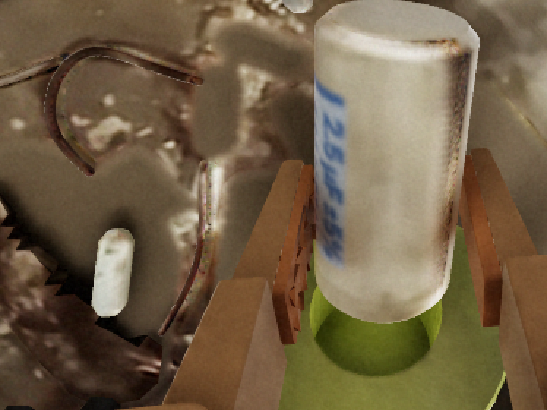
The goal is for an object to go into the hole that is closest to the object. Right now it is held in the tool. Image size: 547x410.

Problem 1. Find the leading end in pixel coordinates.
(383, 270)
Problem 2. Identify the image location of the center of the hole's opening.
(377, 307)
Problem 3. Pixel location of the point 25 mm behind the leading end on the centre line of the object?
(391, 178)
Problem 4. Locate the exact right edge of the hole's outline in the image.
(442, 313)
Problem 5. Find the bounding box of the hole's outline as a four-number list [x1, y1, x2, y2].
[310, 250, 441, 376]
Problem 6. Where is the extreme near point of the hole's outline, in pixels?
(368, 377)
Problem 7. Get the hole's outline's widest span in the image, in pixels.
132 px
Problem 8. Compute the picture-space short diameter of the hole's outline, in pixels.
125 px
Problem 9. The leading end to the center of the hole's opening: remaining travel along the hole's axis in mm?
16 mm
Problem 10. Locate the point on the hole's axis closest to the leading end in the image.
(381, 270)
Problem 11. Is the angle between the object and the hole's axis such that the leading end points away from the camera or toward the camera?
Toward
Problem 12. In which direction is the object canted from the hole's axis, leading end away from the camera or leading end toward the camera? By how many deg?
Toward, 15°
